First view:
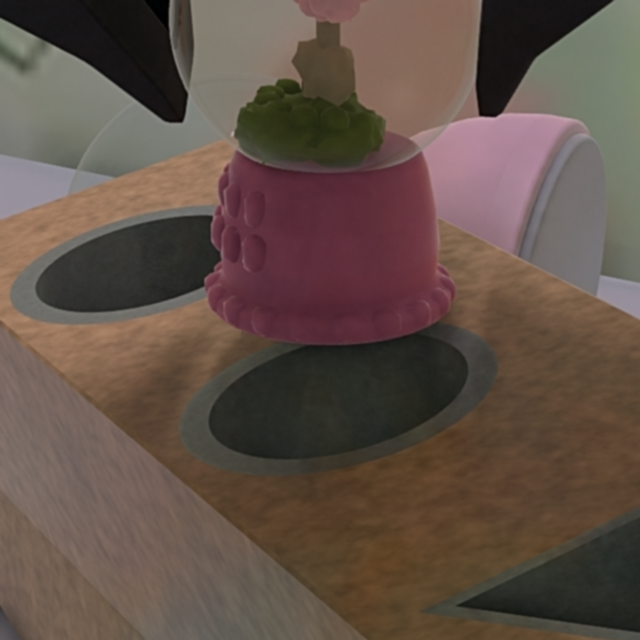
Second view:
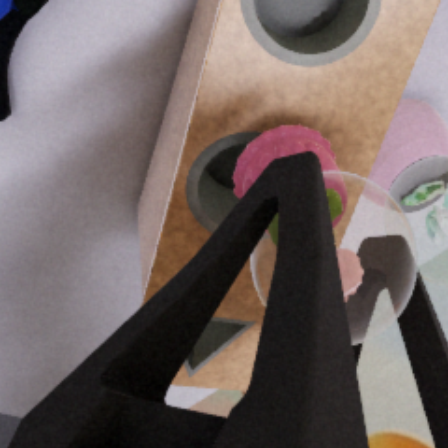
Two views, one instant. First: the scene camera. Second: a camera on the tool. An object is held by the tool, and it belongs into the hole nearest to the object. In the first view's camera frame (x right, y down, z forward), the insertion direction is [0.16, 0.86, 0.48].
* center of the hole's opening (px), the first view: (338, 392)
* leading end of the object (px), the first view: (330, 304)
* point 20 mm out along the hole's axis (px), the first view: (307, 269)
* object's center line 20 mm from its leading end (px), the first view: (329, 177)
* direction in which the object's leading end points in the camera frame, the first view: [-0.04, 0.91, 0.41]
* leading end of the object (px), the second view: (283, 169)
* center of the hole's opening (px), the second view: (250, 189)
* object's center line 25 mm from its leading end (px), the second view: (308, 212)
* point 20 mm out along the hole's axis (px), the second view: (253, 220)
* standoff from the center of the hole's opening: 7 mm
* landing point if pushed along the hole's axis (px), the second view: (281, 160)
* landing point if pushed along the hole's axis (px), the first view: (340, 345)
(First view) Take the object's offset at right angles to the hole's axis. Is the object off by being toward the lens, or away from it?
Away from the lens, 16 mm.
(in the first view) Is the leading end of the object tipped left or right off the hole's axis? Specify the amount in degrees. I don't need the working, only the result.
left, 13 degrees
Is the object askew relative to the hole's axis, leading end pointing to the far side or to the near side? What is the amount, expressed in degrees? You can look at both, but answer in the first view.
near side, 3 degrees
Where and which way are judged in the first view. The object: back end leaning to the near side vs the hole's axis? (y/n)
no
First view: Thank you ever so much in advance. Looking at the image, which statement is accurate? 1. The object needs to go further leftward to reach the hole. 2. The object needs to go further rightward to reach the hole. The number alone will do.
1
